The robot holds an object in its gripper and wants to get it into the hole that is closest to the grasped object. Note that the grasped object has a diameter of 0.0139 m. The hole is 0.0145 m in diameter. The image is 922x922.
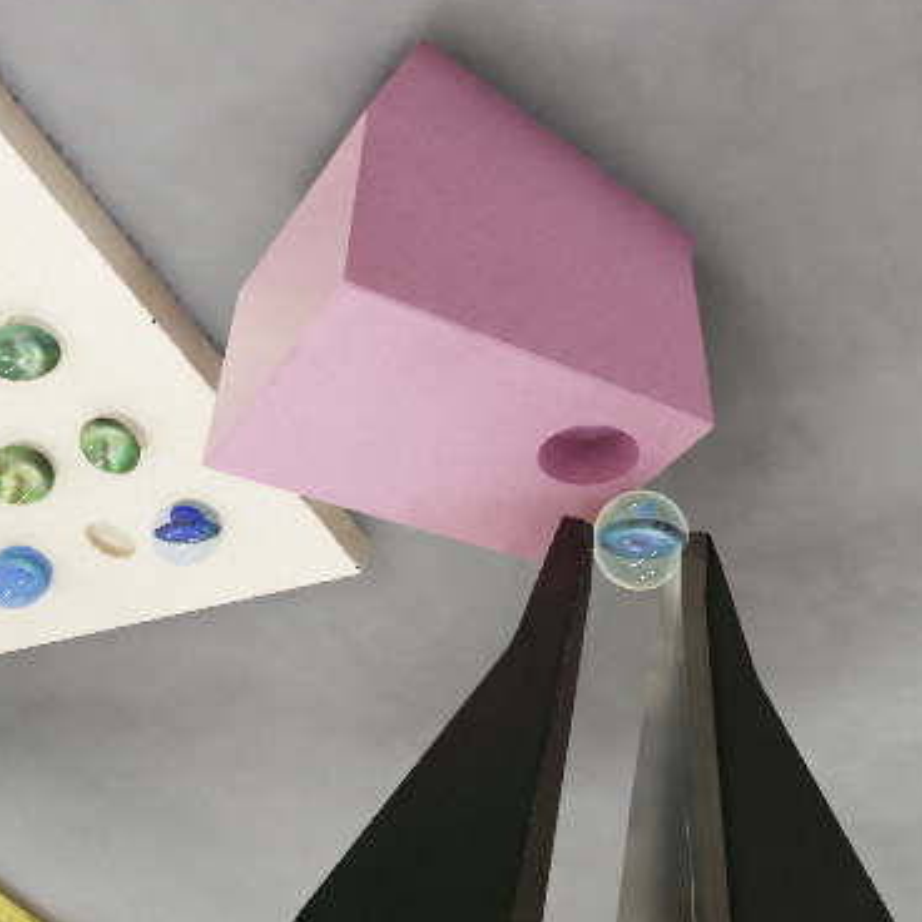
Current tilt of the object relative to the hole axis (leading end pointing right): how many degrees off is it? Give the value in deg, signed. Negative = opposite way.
6
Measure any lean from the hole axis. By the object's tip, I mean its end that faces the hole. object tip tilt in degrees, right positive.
6
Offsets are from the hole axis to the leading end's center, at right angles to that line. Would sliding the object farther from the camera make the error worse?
Yes
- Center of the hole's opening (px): (588, 456)
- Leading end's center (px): (641, 496)
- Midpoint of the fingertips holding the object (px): (624, 592)
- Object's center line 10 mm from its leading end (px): (640, 559)
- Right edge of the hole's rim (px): (640, 451)
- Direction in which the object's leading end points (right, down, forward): [-0.01, -0.77, 0.63]
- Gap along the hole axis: 1.5 mm
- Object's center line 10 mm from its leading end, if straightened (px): (647, 556)
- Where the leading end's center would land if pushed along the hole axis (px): (641, 487)
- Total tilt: 7°
